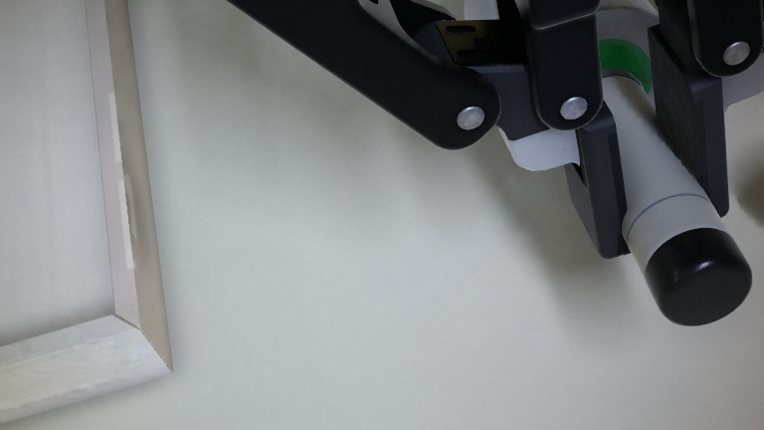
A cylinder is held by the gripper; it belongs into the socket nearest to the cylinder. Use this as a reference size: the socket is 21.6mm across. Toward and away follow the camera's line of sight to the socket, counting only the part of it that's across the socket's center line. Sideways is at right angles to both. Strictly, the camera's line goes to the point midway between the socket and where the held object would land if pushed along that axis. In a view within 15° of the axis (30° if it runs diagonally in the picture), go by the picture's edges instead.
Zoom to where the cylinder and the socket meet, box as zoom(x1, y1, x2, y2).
zoom(354, 0, 764, 410)
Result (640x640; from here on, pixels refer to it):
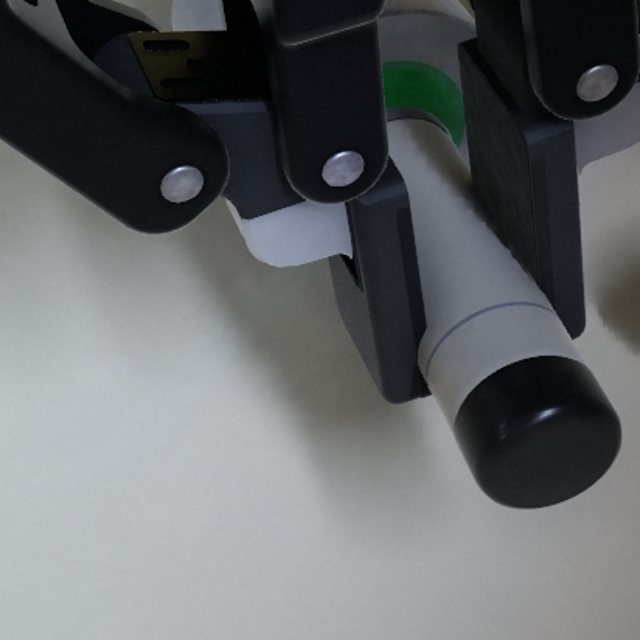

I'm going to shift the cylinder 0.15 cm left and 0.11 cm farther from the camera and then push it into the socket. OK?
No. That move goes the wrong way. Swing the cylinder's tail end 3° right and 4° closer to the camera, pivoting on its leading end. Shift the cylinder 0.15 cm right and 0.11 cm farther from the camera. Then push it straight in.
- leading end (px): [386, 158]
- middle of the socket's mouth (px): [384, 136]
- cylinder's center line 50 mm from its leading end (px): [521, 403]
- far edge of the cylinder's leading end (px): [413, 197]
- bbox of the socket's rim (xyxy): [312, 69, 456, 200]
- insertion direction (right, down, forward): [-0.21, -0.59, 0.78]
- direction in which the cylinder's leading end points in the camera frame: [-0.19, -0.66, 0.72]

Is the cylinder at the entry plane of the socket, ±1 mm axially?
no
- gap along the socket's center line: 0.59 cm
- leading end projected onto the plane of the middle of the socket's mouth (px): [372, 137]
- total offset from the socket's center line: 0.19 cm
